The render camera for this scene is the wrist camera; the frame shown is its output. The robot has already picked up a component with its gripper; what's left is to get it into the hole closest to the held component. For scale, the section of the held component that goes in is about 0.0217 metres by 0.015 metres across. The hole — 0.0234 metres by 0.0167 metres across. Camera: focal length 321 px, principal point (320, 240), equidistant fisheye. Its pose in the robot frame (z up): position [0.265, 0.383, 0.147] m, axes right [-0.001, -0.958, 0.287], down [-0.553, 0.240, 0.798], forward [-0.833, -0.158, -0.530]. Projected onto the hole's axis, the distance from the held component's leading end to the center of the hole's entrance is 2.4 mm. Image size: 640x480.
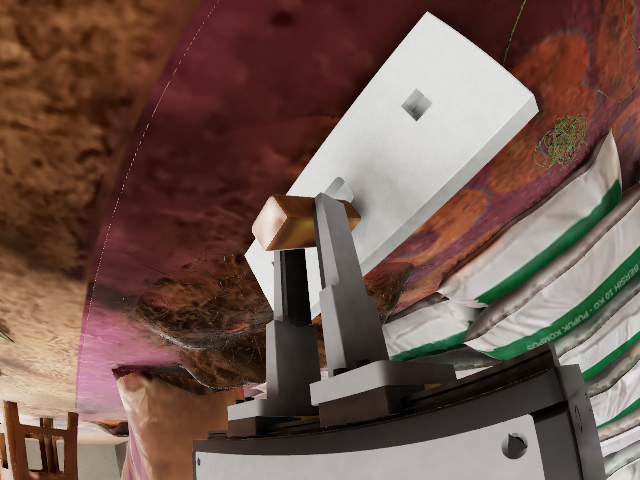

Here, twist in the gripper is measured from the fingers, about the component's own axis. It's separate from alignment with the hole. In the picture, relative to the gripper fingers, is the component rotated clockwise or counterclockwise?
It's rotated counterclockwise.
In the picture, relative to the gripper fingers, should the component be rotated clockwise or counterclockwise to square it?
It should be rotated clockwise.
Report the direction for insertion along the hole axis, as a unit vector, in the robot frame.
[-0.54, -0.79, -0.28]
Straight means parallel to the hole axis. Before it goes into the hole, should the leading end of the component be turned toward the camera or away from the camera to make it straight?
toward
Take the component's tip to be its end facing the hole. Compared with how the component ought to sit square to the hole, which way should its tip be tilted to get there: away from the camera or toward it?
Toward it
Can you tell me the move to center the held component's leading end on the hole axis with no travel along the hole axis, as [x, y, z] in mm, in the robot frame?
[3.4, 2.7, -14.4]
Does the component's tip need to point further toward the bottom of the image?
No
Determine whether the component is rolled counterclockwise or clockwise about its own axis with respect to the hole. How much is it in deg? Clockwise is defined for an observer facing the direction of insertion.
Counterclockwise, 6°
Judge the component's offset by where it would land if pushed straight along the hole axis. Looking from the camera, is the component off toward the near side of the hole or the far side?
Near side
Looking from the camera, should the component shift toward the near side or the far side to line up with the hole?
Far side
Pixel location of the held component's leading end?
(345, 222)
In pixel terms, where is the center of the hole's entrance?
(334, 199)
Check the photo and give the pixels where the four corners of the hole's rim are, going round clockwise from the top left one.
(339, 173), (355, 196), (330, 224), (316, 202)
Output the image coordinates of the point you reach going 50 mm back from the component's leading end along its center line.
(272, 223)
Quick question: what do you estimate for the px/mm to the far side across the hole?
1.4
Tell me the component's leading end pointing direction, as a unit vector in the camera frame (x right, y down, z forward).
[0.65, -0.05, 0.76]
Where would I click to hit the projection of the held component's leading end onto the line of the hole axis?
(332, 199)
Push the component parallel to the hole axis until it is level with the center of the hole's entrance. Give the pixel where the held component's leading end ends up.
(348, 222)
